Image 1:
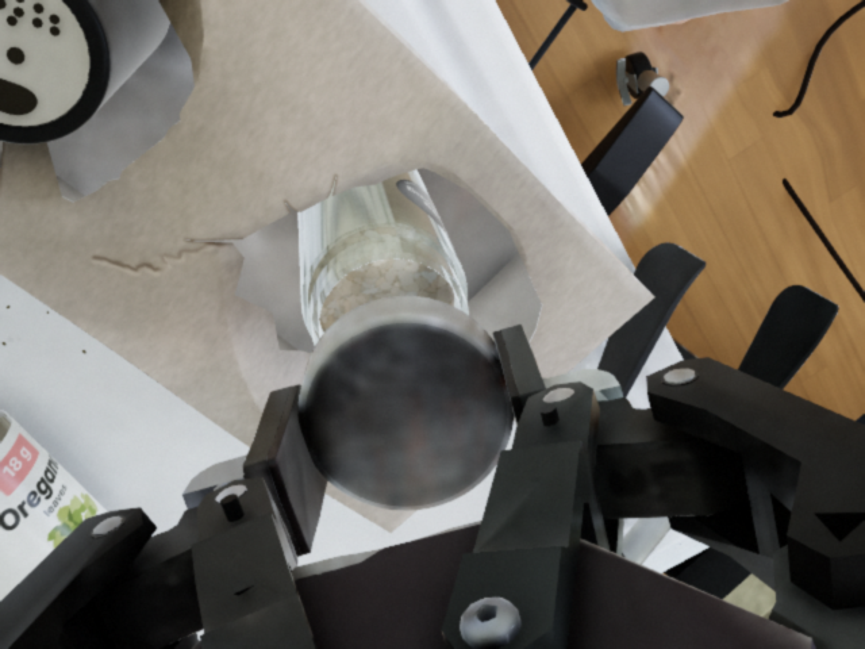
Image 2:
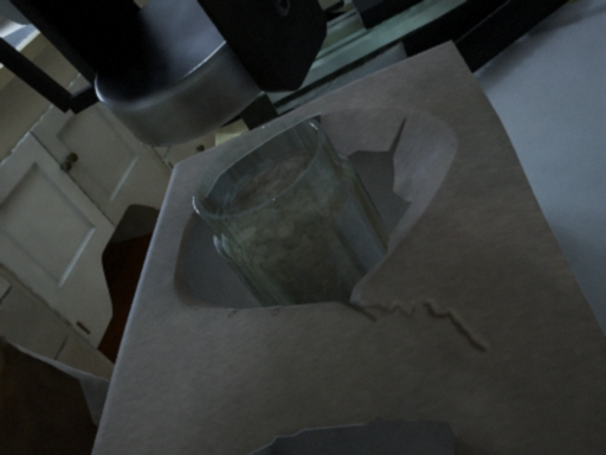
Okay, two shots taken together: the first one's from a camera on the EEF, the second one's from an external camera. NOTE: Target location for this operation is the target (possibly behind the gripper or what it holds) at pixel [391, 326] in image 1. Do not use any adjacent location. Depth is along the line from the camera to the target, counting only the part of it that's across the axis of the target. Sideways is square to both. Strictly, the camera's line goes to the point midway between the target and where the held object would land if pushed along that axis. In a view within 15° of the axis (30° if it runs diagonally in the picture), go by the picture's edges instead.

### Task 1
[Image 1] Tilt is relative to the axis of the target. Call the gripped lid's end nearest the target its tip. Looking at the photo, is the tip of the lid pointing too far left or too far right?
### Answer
It's pointing too far right.
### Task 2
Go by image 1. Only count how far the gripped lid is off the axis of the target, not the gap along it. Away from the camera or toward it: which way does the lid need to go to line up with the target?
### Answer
toward
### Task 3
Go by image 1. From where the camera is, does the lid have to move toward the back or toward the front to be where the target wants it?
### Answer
front
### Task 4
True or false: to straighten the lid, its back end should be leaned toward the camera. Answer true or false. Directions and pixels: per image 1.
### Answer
false
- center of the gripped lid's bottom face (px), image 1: [406, 392]
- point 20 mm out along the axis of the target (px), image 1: [401, 367]
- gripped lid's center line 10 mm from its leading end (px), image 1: [406, 412]
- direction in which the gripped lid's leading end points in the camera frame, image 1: [-0.04, -0.33, 0.94]
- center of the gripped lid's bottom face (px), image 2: [207, 72]
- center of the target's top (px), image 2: [256, 164]
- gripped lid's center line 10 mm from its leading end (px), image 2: [181, 38]
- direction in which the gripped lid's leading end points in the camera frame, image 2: [0.46, 0.54, 0.71]
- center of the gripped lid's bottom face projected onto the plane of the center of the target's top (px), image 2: [263, 157]
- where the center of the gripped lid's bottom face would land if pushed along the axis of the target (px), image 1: [392, 336]
